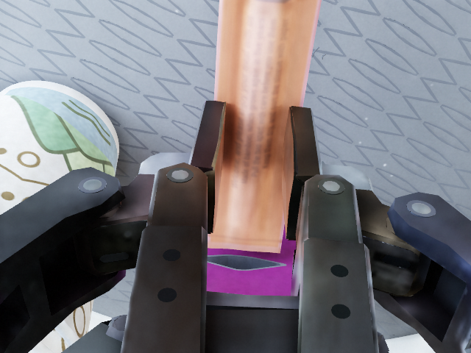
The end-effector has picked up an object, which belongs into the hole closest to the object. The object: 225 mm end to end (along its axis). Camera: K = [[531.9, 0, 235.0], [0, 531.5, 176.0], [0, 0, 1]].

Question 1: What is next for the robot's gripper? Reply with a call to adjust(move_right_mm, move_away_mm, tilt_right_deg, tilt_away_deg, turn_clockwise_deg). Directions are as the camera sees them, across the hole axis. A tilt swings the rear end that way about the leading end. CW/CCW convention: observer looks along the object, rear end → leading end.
adjust(0.1, 1.6, 0, -2, 0)

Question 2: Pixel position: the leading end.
(243, 250)

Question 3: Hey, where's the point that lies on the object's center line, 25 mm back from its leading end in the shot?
(249, 195)

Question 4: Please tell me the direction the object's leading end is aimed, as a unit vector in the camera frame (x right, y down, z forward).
[-0.06, 0.80, 0.60]

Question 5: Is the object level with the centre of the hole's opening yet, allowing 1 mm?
No

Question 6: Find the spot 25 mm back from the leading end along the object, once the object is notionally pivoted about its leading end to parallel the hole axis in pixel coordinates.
(248, 197)

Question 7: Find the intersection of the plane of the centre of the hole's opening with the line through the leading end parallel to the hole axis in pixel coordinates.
(242, 266)

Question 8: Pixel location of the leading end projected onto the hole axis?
(244, 247)
